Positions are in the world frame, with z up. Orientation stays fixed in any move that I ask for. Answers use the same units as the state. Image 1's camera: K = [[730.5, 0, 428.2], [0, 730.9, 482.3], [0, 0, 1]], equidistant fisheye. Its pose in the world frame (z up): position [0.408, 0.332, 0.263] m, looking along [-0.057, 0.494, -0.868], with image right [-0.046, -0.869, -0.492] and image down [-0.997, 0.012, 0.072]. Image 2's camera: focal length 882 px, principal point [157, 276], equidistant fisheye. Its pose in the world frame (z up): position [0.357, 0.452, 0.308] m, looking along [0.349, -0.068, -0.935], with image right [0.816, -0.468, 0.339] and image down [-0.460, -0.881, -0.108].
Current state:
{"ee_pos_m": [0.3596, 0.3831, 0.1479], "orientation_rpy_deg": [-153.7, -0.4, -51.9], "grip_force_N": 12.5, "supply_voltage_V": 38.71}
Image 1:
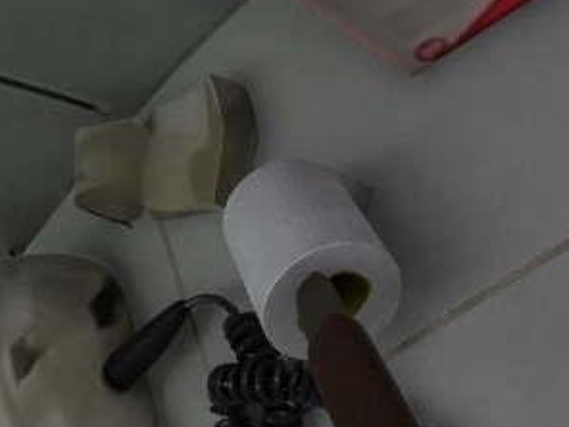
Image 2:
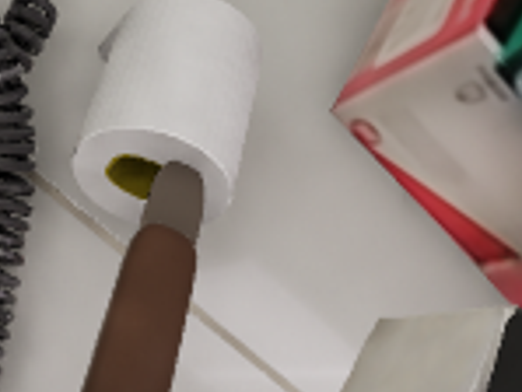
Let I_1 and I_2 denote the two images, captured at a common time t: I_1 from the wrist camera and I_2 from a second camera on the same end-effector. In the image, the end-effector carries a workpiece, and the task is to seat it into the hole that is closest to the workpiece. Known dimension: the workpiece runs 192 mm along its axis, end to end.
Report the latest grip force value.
12.5 N
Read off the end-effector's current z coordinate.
0.1479 m
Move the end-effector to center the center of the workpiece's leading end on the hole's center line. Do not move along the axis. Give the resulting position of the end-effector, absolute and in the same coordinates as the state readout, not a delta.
[0.3539, 0.3833, 0.1342]
